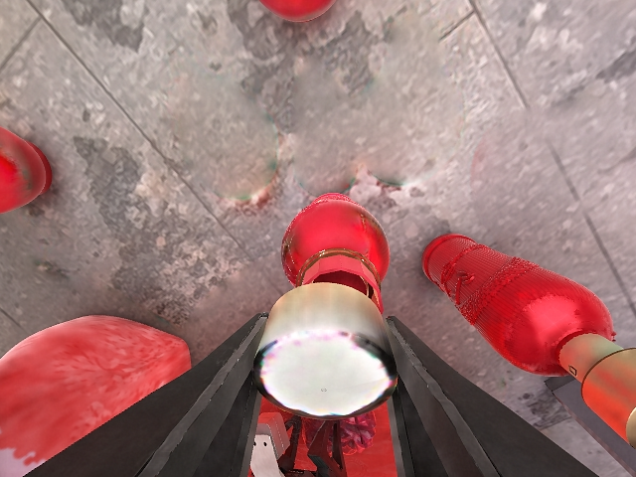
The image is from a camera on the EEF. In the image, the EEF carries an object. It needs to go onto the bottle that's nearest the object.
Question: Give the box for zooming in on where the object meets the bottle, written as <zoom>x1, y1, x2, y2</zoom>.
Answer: <zoom>220, 220, 420, 420</zoom>
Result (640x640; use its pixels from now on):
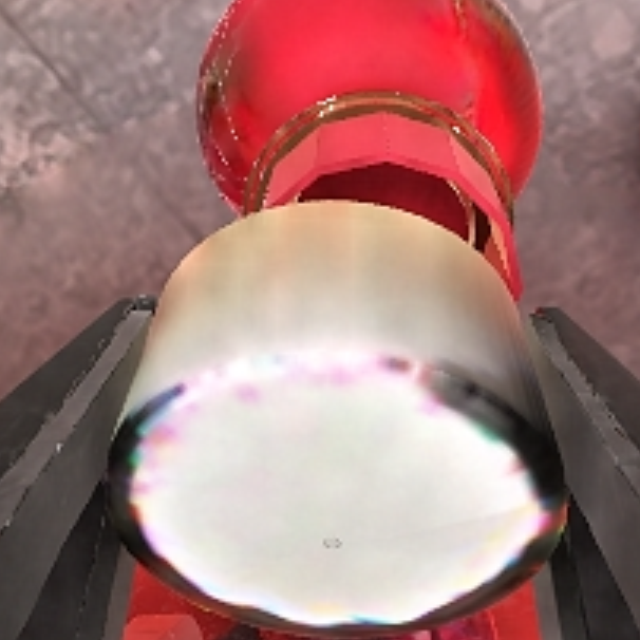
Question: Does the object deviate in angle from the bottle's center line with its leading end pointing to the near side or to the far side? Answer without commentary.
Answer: Near side
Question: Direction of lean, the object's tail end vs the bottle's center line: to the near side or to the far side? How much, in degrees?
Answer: 13 degrees to the far side
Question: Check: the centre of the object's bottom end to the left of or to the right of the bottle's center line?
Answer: Left
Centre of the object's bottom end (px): [336, 342]
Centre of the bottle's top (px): [382, 283]
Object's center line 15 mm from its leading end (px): [333, 451]
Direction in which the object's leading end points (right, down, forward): [0.05, -0.46, 0.89]
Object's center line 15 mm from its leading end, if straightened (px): [333, 427]
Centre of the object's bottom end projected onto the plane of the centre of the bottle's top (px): [338, 280]
